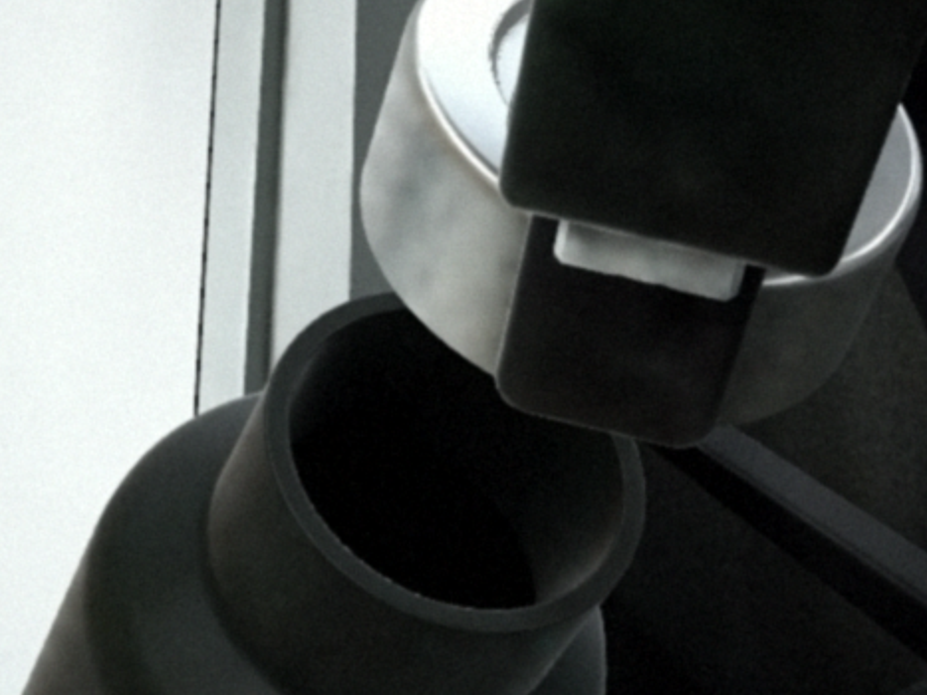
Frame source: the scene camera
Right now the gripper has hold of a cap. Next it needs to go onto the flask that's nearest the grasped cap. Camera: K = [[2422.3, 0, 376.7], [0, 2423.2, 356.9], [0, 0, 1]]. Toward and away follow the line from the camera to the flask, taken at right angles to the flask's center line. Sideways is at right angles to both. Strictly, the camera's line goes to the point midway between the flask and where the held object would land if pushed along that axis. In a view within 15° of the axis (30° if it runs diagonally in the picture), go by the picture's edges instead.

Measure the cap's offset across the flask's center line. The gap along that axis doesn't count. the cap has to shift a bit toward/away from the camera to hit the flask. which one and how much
toward, 6.7 mm
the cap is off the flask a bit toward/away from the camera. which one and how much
away, 6.7 mm
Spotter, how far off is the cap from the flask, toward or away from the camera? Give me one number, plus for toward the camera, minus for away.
-6.7 mm
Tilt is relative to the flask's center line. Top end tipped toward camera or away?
away
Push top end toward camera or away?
toward
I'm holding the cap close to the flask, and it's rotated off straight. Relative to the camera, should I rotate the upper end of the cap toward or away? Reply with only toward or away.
toward
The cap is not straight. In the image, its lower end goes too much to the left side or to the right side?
right
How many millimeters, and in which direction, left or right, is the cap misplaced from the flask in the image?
1.6 mm, right
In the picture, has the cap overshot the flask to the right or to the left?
It has overshot to the right.
